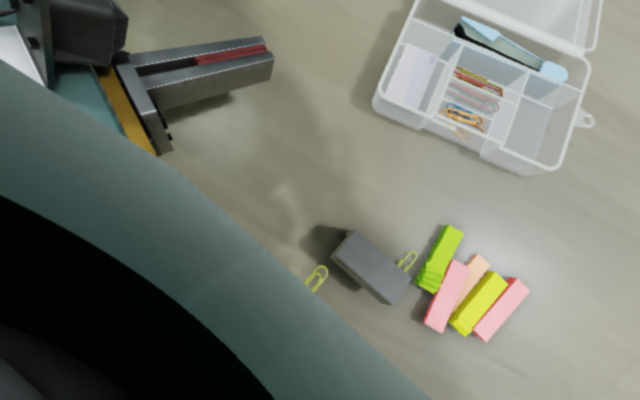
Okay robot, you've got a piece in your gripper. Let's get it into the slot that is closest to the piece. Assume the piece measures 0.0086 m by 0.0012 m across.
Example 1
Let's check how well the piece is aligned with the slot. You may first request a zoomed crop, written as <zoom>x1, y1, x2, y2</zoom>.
<zoom>260, 220, 360, 320</zoom>
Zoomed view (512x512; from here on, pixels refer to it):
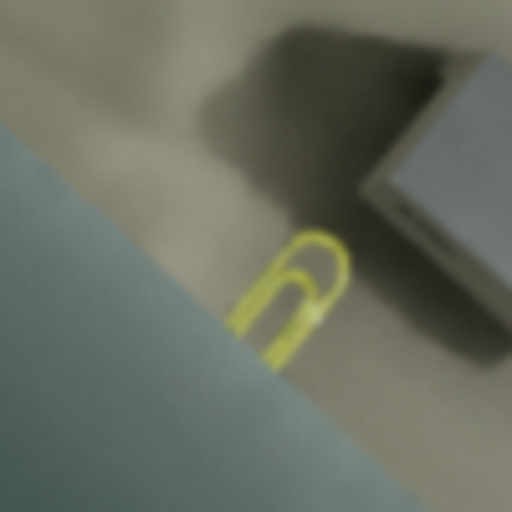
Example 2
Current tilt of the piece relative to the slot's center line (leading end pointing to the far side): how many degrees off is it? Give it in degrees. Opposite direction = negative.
-6
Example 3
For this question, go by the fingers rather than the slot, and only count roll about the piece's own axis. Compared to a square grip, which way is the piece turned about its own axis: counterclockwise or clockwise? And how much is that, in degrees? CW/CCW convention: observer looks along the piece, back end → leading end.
Can't tell exactly from this view: probably between 1 degree clockwise and 33 degrees counterclockwise. A closer look or another angle would help.
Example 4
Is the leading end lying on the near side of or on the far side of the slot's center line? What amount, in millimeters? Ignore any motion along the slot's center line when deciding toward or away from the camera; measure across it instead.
Hard to tell from this view: probably between 6.0 mm to the near side and 7.0 mm to the far side. A closer look or another angle would help.
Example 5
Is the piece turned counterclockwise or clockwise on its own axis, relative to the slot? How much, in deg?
Unclear from this view: probably between 4 degrees clockwise and 29 degrees counterclockwise. I'd look again from closer, or from another side.
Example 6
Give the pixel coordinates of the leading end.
(336, 239)
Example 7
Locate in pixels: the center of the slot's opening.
(425, 229)
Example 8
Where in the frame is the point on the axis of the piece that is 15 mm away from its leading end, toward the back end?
(255, 338)
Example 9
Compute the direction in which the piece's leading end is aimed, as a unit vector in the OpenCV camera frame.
[0.65, -0.72, 0.23]
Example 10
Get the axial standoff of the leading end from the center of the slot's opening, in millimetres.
8.4 mm
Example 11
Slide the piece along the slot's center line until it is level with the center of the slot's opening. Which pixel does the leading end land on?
(379, 186)
